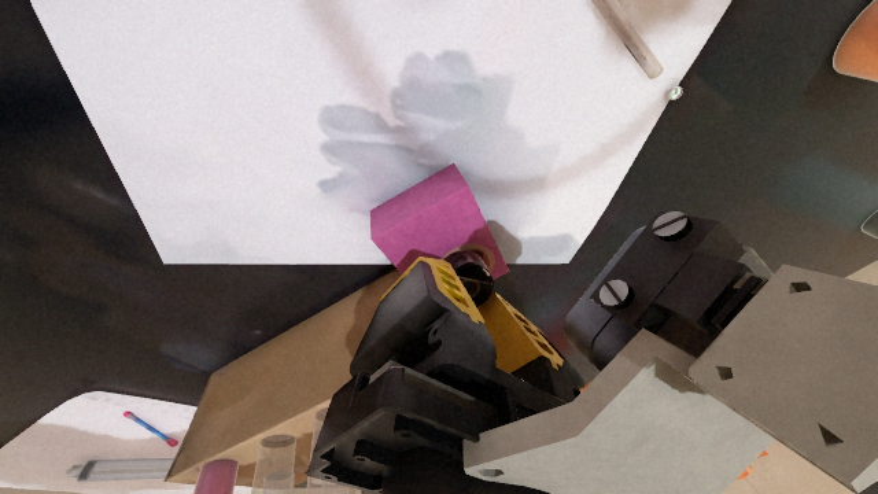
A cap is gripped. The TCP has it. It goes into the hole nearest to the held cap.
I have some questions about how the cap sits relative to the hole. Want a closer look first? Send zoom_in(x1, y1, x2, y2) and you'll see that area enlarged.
zoom_in(400, 200, 540, 340)
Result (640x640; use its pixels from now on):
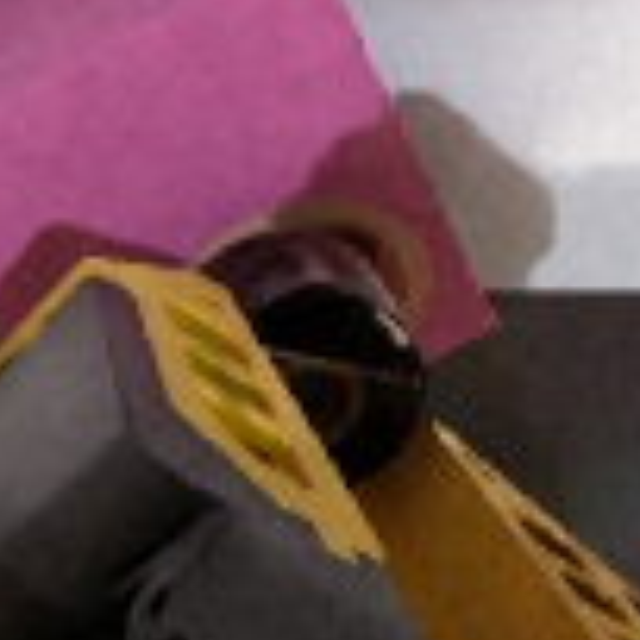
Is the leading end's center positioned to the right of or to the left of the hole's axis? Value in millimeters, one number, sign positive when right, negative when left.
-3.7
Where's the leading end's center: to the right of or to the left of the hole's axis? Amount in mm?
3.7 mm left
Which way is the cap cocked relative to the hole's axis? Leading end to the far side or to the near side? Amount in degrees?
16° to the far side
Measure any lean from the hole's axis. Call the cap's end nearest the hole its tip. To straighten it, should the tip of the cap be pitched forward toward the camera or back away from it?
The tip should be pitched forward toward the camera.
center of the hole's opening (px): [299, 310]
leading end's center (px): [279, 330]
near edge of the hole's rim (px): [269, 233]
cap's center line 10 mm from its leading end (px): [294, 365]
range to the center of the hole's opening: 18.6 cm
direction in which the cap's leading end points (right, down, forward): [-0.13, -0.38, 0.91]
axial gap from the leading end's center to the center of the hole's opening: 4.6 mm
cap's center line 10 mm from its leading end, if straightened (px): [298, 381]
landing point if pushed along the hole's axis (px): [270, 308]
